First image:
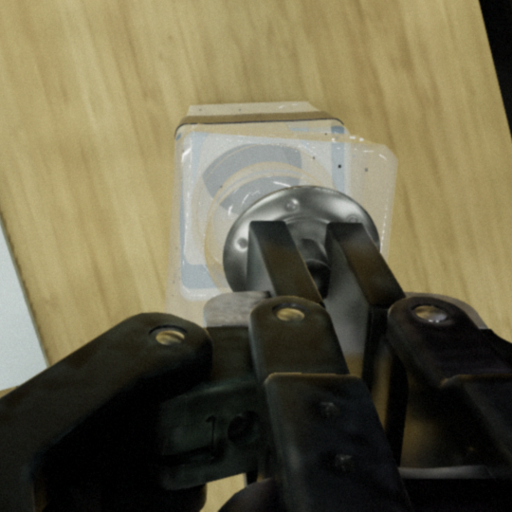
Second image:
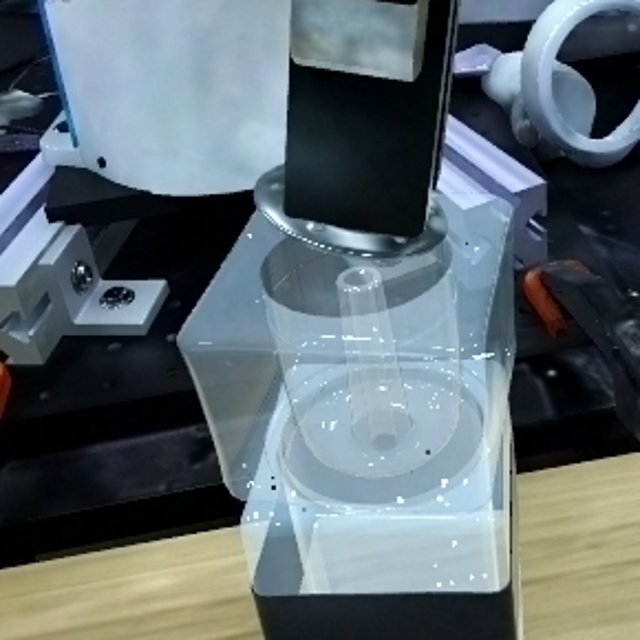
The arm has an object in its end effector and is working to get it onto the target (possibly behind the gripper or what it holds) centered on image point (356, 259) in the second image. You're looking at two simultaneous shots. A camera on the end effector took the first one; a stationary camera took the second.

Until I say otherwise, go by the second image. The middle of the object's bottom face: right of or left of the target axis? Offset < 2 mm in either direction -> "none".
none
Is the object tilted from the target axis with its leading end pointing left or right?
left
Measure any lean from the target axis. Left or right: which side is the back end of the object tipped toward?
Right
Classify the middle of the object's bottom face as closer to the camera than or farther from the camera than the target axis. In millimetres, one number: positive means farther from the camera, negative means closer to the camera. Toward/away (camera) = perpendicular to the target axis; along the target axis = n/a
4.1
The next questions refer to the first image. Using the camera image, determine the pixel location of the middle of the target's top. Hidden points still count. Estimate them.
[278, 249]
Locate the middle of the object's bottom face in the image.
[301, 255]
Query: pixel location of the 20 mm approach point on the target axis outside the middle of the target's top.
[285, 273]
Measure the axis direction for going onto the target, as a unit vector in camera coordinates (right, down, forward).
[0.06, -0.11, 0.99]
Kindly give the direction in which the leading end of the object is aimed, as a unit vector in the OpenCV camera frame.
[-0.02, -0.41, 0.91]
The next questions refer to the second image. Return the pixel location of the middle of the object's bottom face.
[351, 209]
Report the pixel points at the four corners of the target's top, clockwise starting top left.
[264, 189], [513, 190], [479, 352], [167, 341]
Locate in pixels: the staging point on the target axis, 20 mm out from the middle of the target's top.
[338, 147]
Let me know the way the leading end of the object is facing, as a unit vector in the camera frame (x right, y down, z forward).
[-0.23, 0.84, 0.49]
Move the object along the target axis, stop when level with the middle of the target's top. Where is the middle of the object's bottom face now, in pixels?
[357, 246]
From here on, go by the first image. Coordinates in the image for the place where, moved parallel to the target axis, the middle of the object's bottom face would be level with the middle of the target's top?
[298, 247]
